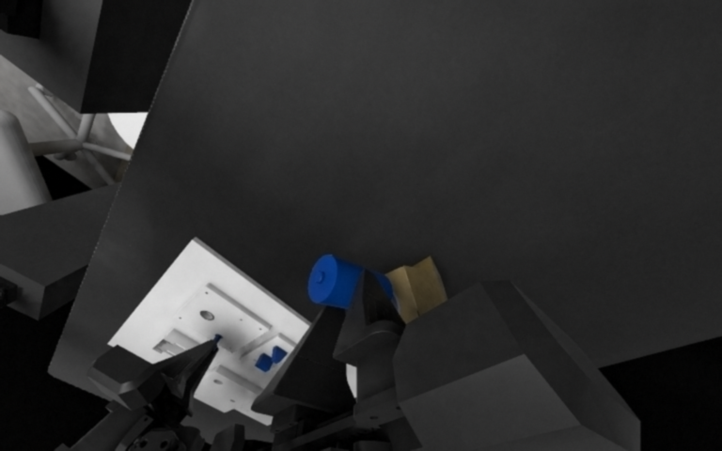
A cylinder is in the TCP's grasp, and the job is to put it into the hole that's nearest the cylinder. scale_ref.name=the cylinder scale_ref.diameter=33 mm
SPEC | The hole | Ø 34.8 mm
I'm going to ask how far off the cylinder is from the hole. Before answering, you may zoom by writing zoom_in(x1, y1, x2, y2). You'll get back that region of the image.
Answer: zoom_in(300, 240, 430, 370)
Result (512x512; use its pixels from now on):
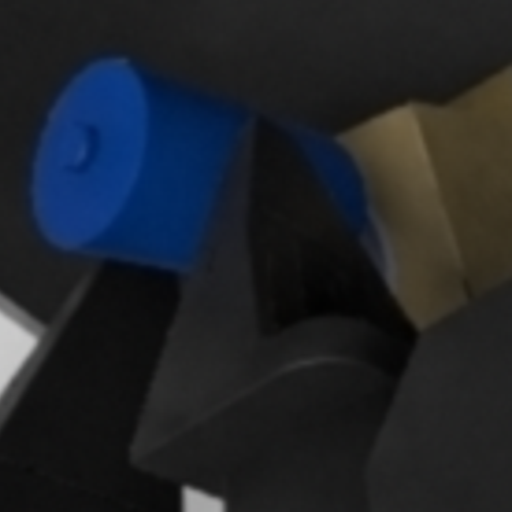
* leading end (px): (307, 211)
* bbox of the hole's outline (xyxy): [263, 187, 387, 357]
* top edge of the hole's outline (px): (317, 187)
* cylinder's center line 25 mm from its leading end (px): (223, 187)
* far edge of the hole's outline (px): (262, 269)
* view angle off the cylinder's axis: 43°
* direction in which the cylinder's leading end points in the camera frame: [0.71, 0.38, 0.60]
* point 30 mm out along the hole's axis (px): (224, 275)
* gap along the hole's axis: 8 mm
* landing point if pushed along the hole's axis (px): (330, 211)
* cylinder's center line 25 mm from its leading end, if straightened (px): (224, 209)
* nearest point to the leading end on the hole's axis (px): (297, 271)
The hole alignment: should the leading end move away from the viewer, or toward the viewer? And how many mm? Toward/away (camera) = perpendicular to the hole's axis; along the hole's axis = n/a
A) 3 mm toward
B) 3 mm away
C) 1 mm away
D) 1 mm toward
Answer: B
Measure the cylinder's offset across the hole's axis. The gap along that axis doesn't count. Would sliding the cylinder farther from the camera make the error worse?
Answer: No
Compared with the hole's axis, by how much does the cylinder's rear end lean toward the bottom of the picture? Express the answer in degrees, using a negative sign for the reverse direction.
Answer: -10
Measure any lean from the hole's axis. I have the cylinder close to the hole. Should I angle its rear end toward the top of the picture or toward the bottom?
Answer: Bottom
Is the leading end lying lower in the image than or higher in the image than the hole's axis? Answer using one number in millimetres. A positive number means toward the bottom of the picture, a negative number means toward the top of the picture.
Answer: -12
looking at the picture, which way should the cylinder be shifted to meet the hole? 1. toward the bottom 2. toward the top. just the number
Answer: 1
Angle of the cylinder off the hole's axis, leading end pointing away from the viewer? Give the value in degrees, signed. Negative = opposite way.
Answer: -2
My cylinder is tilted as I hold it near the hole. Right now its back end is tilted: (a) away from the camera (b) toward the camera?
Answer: a
